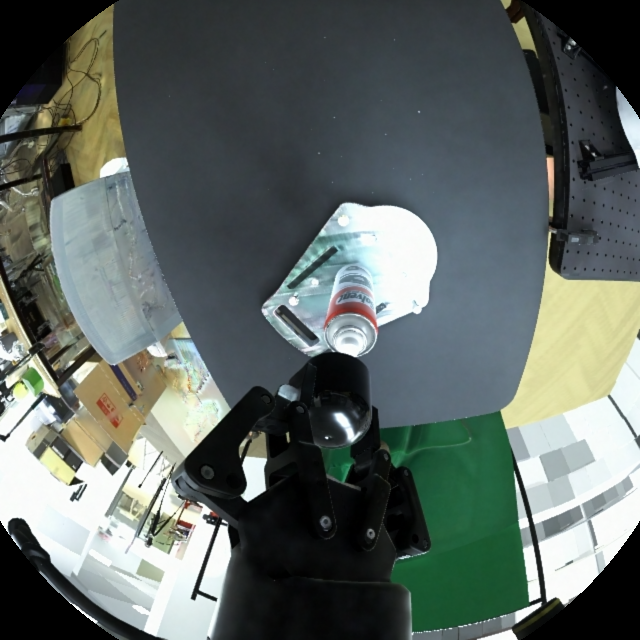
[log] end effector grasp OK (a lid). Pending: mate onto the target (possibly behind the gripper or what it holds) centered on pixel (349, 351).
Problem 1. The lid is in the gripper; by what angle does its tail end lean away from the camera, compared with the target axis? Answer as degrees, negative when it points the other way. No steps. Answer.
-2

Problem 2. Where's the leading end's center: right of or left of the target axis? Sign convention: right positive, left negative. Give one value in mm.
-8

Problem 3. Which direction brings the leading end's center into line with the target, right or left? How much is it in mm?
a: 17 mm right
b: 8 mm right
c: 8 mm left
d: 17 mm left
b

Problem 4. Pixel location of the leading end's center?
[335, 380]

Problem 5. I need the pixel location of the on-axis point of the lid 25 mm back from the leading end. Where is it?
[332, 404]

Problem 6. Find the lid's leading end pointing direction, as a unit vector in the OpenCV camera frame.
[0.12, -0.48, 0.87]

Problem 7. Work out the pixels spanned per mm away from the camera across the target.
0.9

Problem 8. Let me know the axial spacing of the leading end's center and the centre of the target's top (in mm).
40

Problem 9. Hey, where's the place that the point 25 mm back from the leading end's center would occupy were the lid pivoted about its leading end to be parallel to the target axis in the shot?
[332, 405]
